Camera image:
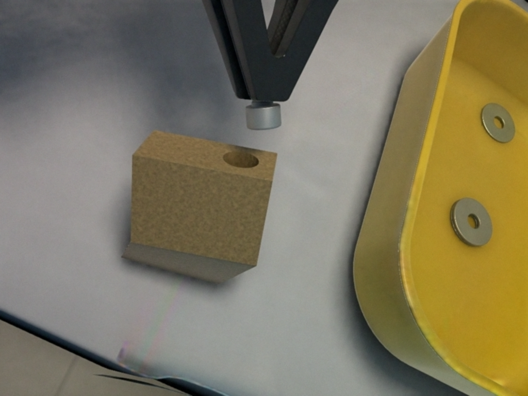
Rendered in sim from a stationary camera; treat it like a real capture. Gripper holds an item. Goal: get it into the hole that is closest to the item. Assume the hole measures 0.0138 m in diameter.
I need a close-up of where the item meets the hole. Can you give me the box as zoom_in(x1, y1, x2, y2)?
zoom_in(210, 60, 350, 200)
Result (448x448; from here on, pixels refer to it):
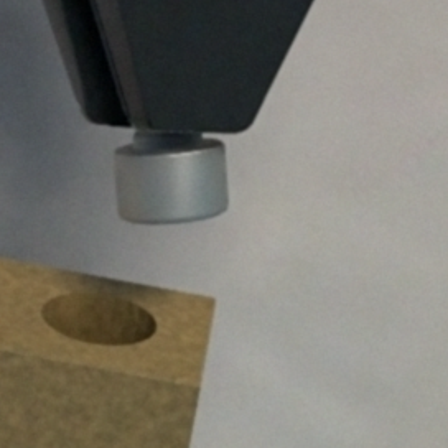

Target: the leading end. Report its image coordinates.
(173, 215)

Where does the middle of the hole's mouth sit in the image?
(99, 318)

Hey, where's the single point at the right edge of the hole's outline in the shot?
(157, 327)

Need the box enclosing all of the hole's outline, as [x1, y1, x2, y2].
[40, 292, 157, 345]

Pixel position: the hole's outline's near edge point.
(94, 344)

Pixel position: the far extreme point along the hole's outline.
(104, 294)

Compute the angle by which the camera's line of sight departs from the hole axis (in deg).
65

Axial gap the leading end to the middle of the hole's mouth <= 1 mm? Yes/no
No

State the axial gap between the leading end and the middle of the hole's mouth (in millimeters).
13

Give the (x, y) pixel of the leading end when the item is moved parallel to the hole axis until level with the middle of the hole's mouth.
(156, 317)

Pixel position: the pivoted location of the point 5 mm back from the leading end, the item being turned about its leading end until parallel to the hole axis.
(180, 174)

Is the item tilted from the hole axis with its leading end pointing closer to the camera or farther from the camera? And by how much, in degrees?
11° closer

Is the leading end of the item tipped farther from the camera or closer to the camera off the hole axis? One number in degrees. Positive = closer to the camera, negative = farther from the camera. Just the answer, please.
11

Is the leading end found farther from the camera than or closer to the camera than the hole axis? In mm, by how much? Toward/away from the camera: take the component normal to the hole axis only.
3 mm farther

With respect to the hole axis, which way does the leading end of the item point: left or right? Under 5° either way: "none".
Right
